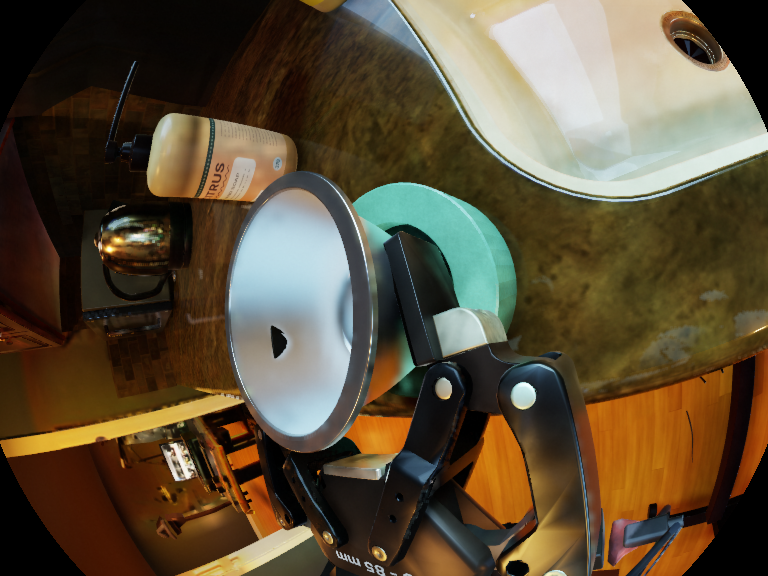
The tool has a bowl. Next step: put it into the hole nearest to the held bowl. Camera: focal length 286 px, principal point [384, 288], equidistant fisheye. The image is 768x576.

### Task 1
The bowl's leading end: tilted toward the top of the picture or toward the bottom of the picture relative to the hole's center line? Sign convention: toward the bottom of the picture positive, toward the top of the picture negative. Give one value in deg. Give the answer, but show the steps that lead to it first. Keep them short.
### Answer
Leading end at [383, 310]
50 mm back along its center line: [287, 312]
If it were straight, that would be at [289, 332]
The difference has a component of 20.1 px toward the top of the picture
At about 2.97 px/mm, that's 20.1 / 2.97 = 6.8 mm
Its back end leans asin(6.8 / 50) = 8° that way, so its leading end points toward the bottom of the picture
Answer: 8
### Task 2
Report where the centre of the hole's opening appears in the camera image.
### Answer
[389, 293]
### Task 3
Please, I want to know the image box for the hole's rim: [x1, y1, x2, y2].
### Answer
[341, 221, 454, 362]
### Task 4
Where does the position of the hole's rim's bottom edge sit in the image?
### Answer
[403, 362]
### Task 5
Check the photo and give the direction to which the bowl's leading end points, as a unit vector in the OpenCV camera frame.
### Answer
[0.64, 0.05, 0.77]
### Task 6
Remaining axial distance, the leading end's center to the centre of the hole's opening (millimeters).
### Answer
5.9 mm
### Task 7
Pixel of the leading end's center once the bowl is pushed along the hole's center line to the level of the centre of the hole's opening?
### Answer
[391, 308]
